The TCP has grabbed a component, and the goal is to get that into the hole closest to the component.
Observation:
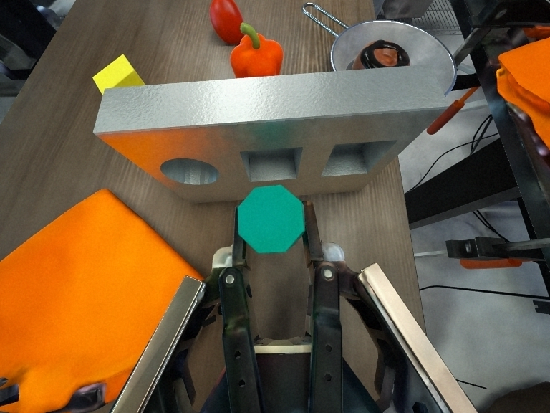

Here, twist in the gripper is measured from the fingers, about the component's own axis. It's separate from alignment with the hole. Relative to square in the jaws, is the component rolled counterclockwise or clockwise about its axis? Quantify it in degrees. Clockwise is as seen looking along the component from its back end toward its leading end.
12° counterclockwise
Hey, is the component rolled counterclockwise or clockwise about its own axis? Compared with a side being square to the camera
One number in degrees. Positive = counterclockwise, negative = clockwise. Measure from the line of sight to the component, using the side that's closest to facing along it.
11
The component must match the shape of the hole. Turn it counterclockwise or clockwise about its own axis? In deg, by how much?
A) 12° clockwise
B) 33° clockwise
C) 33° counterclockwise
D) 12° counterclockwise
A
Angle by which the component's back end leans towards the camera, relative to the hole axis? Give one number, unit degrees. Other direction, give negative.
-11
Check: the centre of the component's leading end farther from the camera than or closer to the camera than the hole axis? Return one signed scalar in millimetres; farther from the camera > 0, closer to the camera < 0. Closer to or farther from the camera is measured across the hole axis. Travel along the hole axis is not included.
0.3
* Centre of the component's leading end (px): [275, 192]
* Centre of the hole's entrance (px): [272, 167]
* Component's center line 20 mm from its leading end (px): [276, 222]
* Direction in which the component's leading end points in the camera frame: [-0.06, -0.99, 0.12]
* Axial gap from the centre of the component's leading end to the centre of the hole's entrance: 18.7 mm
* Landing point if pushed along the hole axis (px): [273, 167]
